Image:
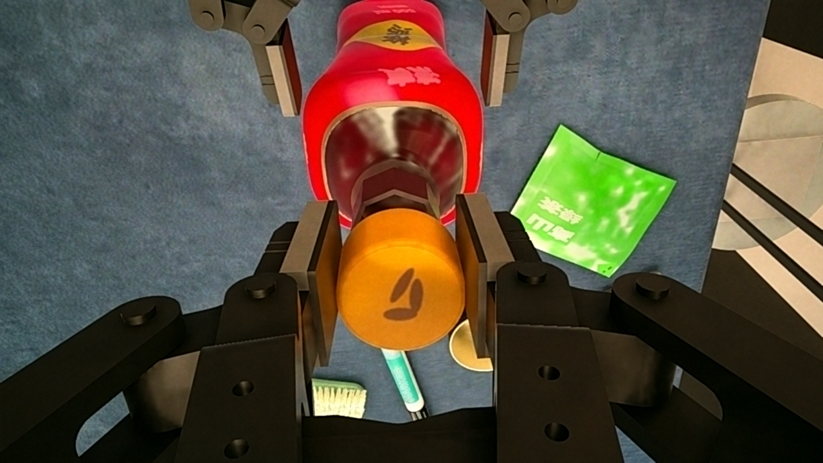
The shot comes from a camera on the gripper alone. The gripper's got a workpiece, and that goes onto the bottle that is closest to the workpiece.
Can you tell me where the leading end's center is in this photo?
[399, 262]
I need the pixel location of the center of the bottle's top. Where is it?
[396, 230]
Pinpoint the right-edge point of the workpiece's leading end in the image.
[458, 260]
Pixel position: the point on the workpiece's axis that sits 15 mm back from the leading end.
[401, 293]
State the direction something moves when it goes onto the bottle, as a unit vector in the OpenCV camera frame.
[-0.04, -0.51, 0.86]
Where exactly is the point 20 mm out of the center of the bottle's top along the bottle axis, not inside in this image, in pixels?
[397, 272]
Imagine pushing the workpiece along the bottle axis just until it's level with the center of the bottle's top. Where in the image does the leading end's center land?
[398, 236]
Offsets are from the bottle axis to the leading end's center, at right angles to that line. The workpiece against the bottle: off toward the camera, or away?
away
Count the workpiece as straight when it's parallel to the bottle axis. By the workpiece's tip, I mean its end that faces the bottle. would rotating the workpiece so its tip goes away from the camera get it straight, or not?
no
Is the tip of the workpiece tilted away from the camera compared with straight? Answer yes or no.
yes
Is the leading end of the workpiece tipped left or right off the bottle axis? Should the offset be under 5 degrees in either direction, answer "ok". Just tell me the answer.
ok
